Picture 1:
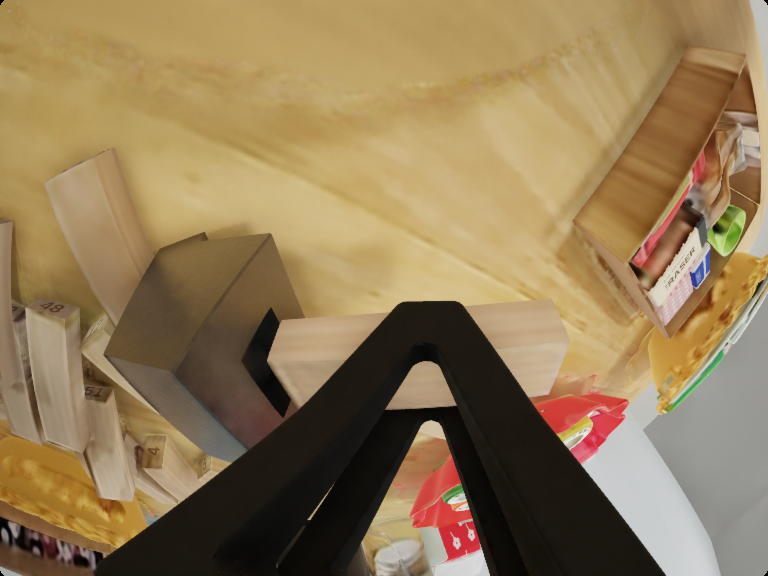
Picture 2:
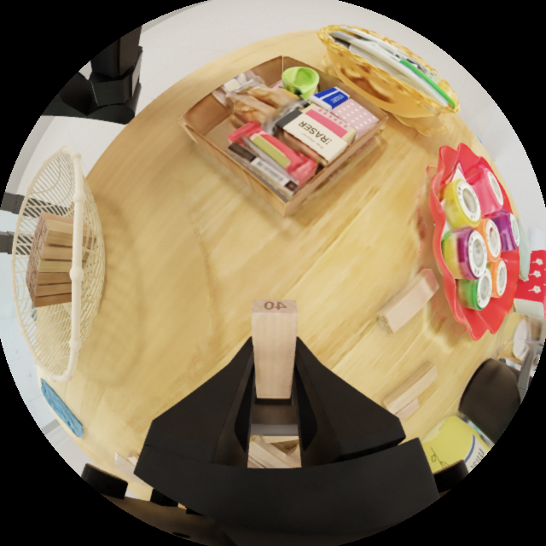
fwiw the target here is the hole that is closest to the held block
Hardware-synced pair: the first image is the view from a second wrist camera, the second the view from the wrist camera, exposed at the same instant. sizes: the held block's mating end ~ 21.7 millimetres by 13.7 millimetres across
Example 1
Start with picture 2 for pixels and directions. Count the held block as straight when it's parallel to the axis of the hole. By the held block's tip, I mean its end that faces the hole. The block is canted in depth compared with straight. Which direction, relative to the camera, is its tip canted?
Toward the camera
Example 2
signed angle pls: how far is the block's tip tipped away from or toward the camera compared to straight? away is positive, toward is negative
-7°
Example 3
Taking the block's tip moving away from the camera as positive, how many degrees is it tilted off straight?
-7°
